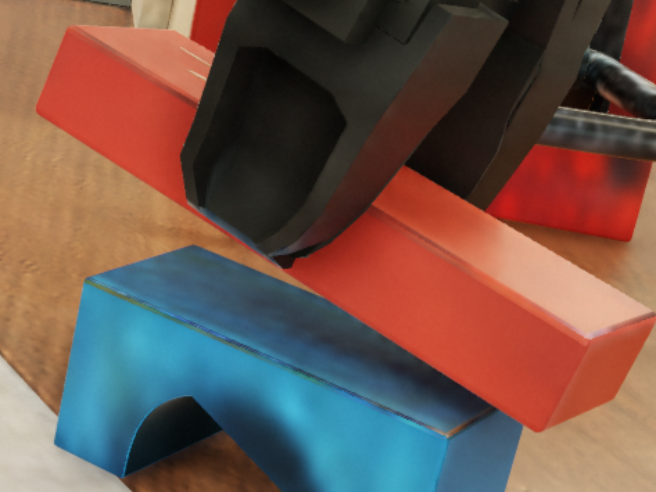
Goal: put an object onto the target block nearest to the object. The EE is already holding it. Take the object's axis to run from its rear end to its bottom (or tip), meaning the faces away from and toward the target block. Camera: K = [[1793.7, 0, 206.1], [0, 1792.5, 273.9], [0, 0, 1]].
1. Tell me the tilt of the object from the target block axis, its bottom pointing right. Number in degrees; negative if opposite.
-11
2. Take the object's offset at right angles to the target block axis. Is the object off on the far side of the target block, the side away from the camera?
Yes
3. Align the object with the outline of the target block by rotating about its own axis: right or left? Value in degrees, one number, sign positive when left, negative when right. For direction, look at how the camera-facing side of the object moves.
-1
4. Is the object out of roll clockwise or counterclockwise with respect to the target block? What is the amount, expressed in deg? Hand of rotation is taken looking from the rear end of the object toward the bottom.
clockwise, 1 degree
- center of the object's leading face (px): [314, 254]
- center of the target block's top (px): [308, 329]
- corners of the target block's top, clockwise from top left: [79, 276], [192, 241], [540, 384], [450, 438]
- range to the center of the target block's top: 25.4 cm
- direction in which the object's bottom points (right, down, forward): [-0.39, 0.86, 0.33]
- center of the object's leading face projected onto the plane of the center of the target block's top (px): [299, 317]
